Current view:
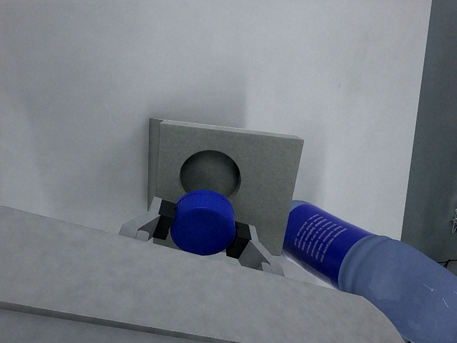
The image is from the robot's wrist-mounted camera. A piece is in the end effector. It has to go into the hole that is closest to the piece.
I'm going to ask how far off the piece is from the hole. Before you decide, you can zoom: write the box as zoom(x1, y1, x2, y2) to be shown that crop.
zoom(140, 150, 300, 310)
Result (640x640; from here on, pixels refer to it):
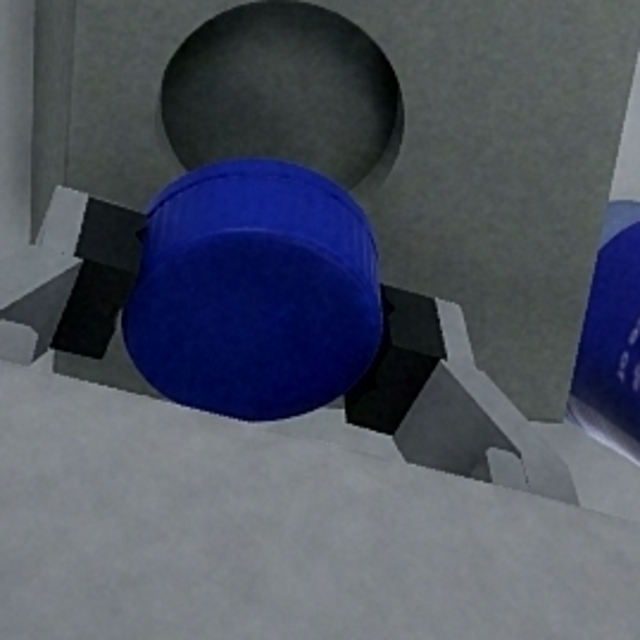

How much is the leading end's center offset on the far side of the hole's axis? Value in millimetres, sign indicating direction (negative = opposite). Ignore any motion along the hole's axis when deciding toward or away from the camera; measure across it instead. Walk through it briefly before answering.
Leading end at (254,258), hole at (280,121)
Gap along the axis ≈ 20.8 mm
Pushed straight in, it lands at (256,209)
Its miss has a component of 87.1 px to the far side
Scale that way ≈ 5.16 px/mm
Offset = 87.1 / 5.16 = 16.9 mm
=> 16.9

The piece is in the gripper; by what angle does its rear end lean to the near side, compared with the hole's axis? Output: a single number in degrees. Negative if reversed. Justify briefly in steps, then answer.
If it were straight, the piece would be seen about 26° from end-on
It's seen about 39° from end-on
Its rear end leans 39 - 26 = 13° to the far side, so its leading end points to the near side
=> -13

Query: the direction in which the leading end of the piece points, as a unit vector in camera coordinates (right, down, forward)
[-0.06, -0.50, 0.86]
